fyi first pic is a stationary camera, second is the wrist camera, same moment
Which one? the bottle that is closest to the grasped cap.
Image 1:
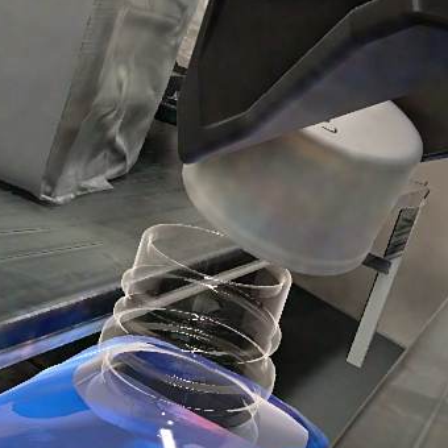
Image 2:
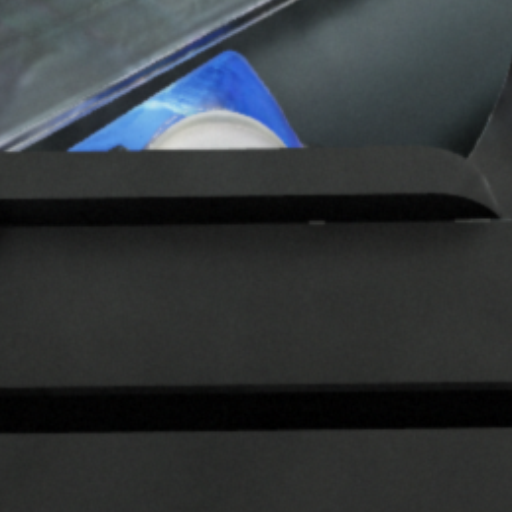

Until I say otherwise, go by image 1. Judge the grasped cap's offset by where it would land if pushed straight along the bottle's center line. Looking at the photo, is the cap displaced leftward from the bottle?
No

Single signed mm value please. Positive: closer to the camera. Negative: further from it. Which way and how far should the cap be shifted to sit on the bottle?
-6.5

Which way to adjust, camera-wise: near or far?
Far.

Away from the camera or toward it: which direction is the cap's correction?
Away from the camera.

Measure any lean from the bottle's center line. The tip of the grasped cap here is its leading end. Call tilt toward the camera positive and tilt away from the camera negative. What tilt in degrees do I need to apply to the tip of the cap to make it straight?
+18°

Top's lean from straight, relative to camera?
18° toward the camera.

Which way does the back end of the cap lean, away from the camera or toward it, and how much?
Toward the camera, 18 degrees.

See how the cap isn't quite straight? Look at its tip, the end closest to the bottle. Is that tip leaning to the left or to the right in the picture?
Left
